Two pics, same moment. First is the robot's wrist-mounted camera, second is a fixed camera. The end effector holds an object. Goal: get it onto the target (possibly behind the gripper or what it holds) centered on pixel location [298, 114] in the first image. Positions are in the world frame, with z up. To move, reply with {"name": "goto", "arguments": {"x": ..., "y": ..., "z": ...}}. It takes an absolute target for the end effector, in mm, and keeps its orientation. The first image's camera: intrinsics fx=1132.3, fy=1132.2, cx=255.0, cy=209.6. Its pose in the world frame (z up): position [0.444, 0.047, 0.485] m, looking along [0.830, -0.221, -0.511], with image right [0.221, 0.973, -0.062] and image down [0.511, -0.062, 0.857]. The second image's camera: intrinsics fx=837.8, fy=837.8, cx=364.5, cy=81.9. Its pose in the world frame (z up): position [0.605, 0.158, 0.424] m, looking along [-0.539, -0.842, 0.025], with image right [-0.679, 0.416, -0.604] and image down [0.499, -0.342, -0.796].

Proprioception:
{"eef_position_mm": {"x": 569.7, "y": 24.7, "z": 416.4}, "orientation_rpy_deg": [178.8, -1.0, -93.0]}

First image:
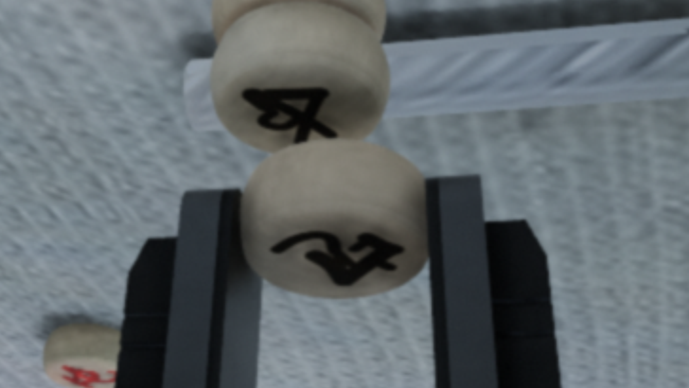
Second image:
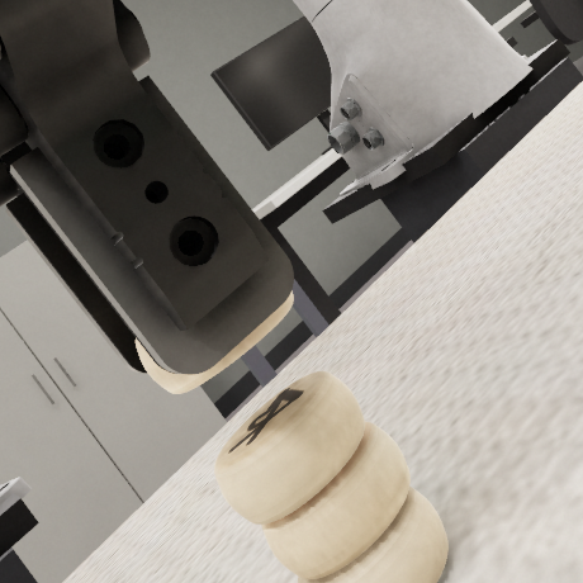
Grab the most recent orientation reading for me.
[178.8, -1.0, -93.0]
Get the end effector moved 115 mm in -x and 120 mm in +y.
{"name": "goto", "arguments": {"x": 454.7, "y": 144.7, "z": 416.4}}
